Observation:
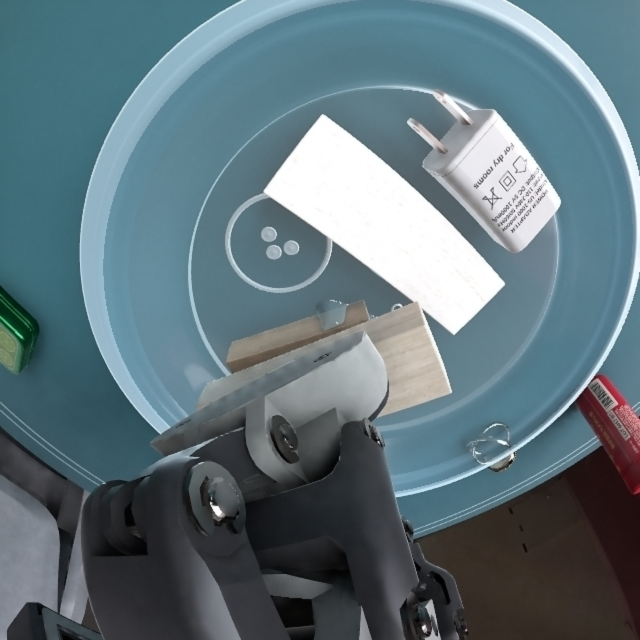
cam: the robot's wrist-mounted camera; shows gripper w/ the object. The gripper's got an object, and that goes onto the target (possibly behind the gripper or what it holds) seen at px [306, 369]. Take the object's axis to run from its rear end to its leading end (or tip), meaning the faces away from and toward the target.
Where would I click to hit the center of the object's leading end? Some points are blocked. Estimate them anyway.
(316, 377)
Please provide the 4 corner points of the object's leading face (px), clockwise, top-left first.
(206, 383), (417, 299), (444, 365), (247, 427)
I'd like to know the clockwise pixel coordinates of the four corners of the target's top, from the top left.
(223, 362), (370, 317), (387, 373), (256, 409)
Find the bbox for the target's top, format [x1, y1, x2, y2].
[223, 317, 387, 409]
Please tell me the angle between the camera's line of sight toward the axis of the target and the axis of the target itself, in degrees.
41.2 degrees
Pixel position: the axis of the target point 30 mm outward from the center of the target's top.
(307, 427)
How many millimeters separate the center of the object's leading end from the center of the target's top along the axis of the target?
8 mm
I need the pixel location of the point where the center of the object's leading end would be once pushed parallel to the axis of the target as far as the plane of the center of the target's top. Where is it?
(316, 363)
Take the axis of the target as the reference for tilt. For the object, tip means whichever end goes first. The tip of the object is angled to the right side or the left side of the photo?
It is angled to the right side.
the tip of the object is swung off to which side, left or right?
right
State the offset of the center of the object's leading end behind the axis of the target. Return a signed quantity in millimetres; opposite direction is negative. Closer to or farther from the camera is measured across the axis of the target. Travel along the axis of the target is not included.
-3
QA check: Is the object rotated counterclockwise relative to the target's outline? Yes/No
Yes
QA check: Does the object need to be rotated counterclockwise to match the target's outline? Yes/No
No
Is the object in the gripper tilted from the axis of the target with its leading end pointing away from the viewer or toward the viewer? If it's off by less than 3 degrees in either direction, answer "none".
none
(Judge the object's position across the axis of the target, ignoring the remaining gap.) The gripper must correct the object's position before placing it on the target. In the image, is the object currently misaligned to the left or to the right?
To the right
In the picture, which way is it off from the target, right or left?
right
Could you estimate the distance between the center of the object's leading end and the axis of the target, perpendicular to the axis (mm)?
5 mm
